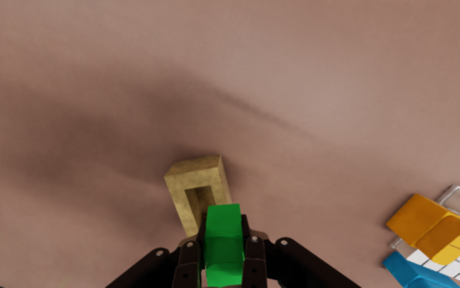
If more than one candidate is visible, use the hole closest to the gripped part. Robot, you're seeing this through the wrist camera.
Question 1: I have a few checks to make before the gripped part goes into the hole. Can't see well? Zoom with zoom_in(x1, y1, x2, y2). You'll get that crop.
zoom_in(160, 108, 340, 288)
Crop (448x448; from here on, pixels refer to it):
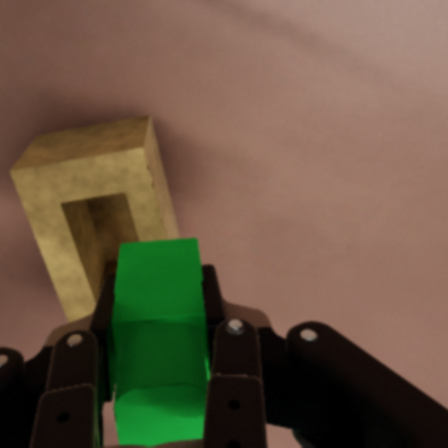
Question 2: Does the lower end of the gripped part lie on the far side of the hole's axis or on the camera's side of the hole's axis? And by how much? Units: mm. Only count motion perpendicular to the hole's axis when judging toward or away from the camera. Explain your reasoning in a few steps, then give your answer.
Leading end at (164, 300), hole at (109, 251)
Gap along the axis ≈ 29.5 mm
Pushed straight in, it lands at (166, 251)
Its miss has a component of 7.3 px towards the camera
Scale that way ≈ 1.61 px/mm
Offset = 7.3 / 1.61 = 4.5 mm
Final answer: Camera's side, 4.5 mm
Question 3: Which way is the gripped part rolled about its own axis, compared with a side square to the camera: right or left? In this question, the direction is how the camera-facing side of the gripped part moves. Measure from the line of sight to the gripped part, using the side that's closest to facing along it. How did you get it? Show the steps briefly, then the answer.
Across its leading end, its midline runs from (127, 303) to (200, 297)
Square to the camera, that would run from (127, 301) to (200, 299)
So it's rolled about 3° left
Final answer: Left
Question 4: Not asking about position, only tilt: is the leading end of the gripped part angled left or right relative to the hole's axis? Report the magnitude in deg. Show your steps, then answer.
Leading end at (164, 300)
50 mm back along its center line: (166, 433)
If it were straight, that would be at (157, 435)
The difference has a component of 8.9 px right
At about 3.21 px/mm, that's 8.9 / 3.21 = 2.8 mm
Its tail end leans asin(2.8 / 50) = 3° that way, so its leading end points left
Final answer: Left, 3°
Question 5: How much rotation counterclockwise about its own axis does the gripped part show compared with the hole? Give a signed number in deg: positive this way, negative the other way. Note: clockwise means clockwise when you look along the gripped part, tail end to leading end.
-8
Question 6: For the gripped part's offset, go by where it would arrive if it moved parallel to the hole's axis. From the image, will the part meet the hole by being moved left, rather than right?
Yes
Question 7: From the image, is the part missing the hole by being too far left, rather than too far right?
No
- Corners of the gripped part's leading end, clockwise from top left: (120, 242), (197, 236), (203, 351), (134, 357)
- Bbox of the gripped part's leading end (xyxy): [120, 236, 203, 357]
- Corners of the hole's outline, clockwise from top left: (60, 203), (125, 192), (154, 294), (95, 303)
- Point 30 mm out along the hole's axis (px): (97, 301)
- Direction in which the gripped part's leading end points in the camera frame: [-0.04, -0.31, 0.95]
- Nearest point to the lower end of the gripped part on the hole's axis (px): (97, 300)
